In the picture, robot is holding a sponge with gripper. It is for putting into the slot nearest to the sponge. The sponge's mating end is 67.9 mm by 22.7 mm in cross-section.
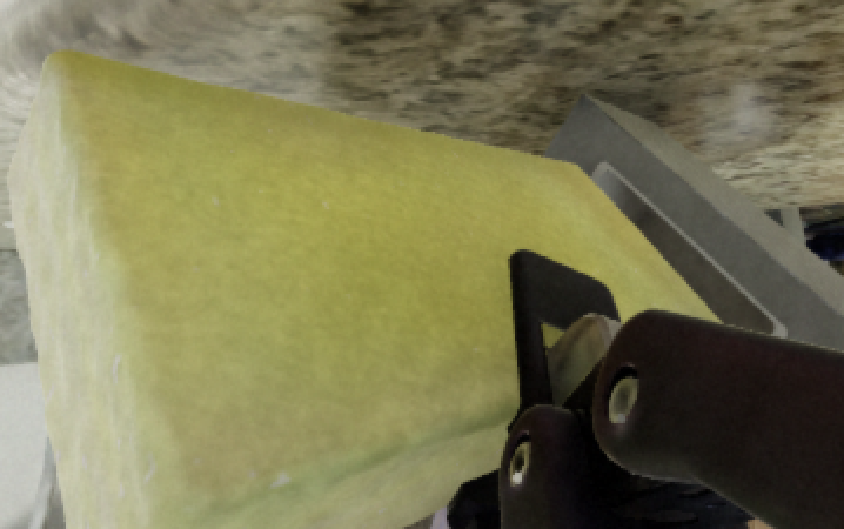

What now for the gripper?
Turn the sponge 4° counterclockwise, as seen from its back end. Then push it straight in.
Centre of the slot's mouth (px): (658, 272)
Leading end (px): (627, 271)
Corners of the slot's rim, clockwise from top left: (607, 166), (780, 327), (719, 397), (564, 229)
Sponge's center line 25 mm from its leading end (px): (572, 274)
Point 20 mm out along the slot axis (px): (622, 272)
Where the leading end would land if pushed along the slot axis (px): (660, 271)
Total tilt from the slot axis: 1°
